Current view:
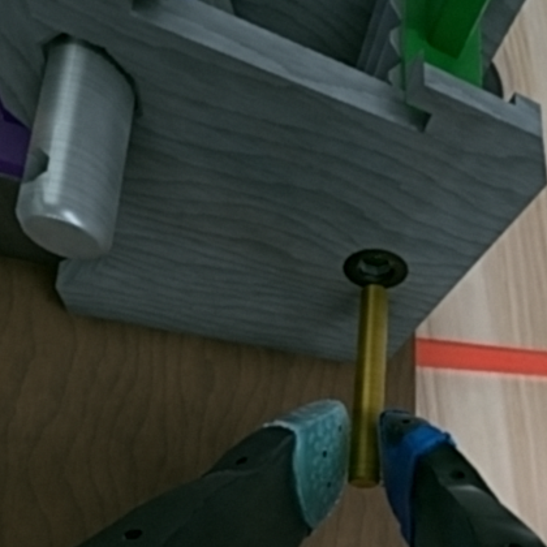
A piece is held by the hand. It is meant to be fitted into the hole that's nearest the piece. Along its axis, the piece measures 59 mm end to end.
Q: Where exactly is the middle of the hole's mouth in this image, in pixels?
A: (376, 270)
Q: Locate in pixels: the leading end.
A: (374, 293)
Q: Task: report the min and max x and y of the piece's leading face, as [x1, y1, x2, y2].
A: [360, 283, 388, 302]
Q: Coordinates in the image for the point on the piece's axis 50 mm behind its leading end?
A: (365, 449)
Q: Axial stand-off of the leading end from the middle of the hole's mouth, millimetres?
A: 1.1 mm
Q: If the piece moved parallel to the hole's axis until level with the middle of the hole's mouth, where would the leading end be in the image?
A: (374, 290)
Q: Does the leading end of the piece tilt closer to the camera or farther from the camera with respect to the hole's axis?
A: farther
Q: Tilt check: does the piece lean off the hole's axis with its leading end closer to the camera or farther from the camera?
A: farther
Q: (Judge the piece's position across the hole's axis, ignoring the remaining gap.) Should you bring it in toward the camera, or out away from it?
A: In toward the camera
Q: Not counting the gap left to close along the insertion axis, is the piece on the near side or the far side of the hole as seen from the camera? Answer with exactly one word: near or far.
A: far
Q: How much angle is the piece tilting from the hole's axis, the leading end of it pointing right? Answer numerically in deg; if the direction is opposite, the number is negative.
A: 1
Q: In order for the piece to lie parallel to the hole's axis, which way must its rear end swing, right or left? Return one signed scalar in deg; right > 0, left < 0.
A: 1
